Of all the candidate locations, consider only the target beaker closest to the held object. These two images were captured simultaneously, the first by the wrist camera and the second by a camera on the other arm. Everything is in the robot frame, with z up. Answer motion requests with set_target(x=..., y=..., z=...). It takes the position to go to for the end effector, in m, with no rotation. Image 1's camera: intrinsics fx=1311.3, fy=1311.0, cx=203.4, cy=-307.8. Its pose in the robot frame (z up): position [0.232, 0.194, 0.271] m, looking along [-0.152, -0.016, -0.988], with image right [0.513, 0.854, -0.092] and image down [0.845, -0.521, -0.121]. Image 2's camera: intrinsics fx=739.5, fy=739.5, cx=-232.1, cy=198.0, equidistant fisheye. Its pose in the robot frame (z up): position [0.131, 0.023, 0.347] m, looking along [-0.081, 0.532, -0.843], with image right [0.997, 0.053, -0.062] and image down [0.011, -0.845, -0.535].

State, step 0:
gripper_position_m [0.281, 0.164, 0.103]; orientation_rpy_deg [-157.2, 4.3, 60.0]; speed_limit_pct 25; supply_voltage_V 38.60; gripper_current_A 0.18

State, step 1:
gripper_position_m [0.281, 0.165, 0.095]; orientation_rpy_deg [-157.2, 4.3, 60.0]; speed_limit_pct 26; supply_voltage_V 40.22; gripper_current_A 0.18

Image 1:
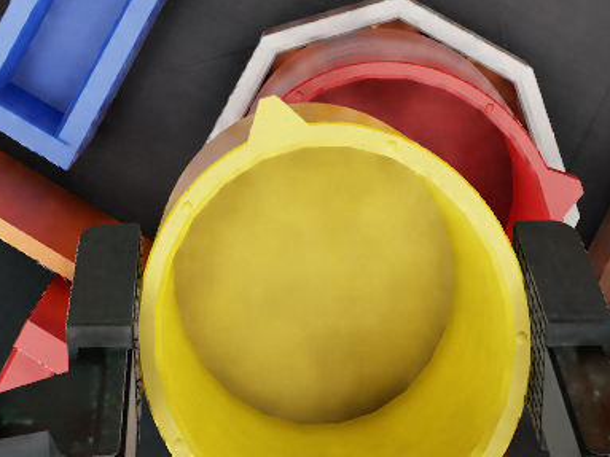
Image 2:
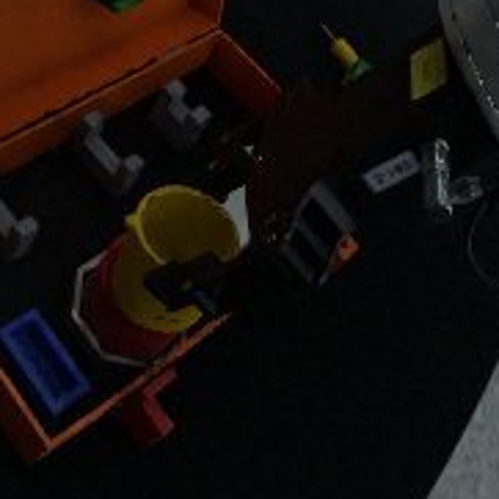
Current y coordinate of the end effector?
0.165
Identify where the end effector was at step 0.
[0.281, 0.164, 0.103]
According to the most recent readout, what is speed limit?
26%
